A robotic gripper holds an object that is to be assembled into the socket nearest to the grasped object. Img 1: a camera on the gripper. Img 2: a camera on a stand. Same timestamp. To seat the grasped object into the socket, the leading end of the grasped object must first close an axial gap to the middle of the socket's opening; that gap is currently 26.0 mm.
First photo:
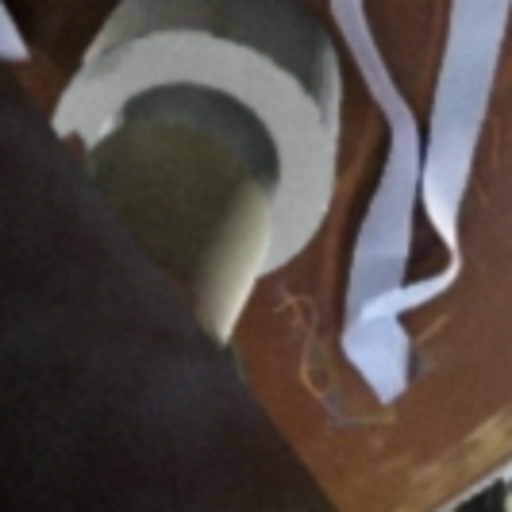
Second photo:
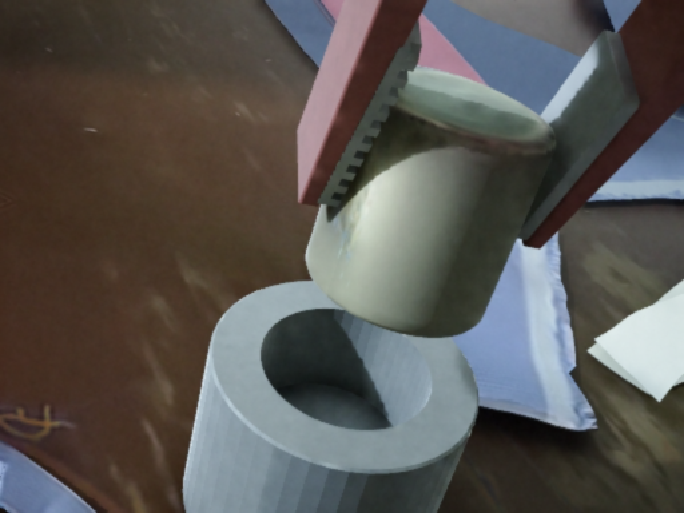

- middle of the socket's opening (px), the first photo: (187, 167)
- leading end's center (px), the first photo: (172, 210)
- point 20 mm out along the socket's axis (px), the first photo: (171, 215)
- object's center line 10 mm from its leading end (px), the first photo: (155, 237)
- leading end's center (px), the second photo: (393, 285)
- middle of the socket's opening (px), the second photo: (347, 365)
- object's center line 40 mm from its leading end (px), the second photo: (460, 107)
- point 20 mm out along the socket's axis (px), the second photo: (368, 295)
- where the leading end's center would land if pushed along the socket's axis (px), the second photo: (363, 378)
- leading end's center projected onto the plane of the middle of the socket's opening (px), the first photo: (193, 147)
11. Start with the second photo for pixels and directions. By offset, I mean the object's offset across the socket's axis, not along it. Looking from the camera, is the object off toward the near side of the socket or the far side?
Near side
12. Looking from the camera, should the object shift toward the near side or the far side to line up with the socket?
Far side
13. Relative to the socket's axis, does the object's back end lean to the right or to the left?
right
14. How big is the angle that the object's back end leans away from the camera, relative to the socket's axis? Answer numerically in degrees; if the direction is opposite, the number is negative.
+7.8
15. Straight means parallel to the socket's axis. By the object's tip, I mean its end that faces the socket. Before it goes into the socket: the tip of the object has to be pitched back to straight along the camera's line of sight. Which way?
Away from the lens
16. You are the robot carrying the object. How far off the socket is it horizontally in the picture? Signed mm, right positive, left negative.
+4.3 mm
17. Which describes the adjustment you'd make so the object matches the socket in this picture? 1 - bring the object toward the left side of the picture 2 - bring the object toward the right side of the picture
1
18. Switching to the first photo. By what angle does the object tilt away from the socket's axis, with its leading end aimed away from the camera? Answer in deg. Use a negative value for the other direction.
-2.0
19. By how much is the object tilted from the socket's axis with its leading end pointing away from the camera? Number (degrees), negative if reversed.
-2.0
